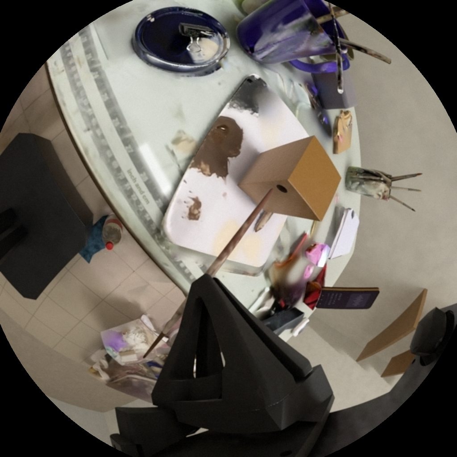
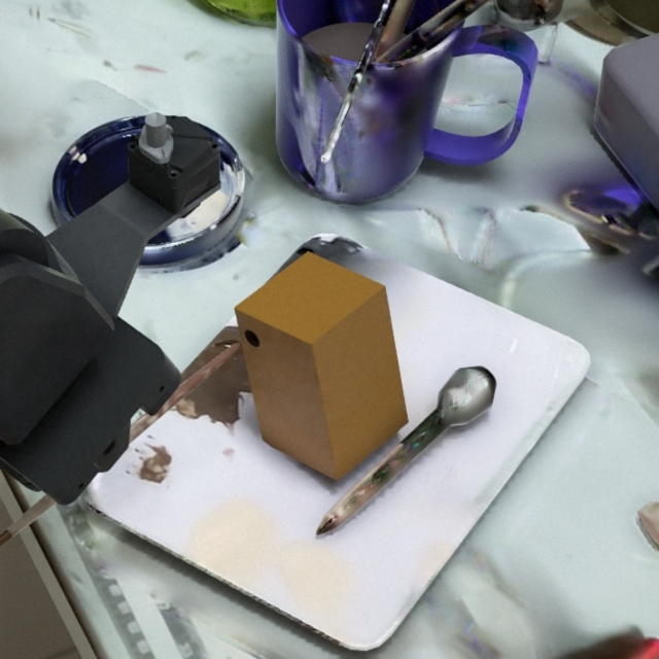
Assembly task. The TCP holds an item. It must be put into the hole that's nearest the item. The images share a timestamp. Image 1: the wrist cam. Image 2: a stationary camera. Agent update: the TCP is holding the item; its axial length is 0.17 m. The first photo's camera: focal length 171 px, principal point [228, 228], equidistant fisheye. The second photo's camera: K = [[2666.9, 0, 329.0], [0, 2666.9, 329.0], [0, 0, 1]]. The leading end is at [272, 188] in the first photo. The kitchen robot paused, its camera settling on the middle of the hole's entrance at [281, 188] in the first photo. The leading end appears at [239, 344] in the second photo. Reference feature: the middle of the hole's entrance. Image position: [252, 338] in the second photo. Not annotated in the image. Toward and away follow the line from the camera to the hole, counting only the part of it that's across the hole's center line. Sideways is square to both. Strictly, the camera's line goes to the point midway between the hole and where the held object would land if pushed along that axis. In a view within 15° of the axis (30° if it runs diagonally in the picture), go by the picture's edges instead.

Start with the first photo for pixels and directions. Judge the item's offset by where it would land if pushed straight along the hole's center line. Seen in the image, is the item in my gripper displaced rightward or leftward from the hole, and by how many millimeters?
Leftward, 5.0 mm

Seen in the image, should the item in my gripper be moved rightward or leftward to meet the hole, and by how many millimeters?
Rightward, 5.0 mm

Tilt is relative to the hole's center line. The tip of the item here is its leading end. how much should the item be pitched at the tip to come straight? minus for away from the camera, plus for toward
-2°

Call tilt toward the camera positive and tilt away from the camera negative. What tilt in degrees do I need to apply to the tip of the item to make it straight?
-2°

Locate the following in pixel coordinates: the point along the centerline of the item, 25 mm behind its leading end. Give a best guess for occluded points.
[250, 219]

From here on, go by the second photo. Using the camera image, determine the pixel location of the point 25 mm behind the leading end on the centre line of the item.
[196, 379]

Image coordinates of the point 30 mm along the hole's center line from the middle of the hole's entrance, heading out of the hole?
[200, 378]

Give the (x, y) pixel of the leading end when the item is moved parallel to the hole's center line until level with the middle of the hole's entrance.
[245, 339]

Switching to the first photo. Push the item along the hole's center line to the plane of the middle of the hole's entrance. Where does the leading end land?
[275, 184]
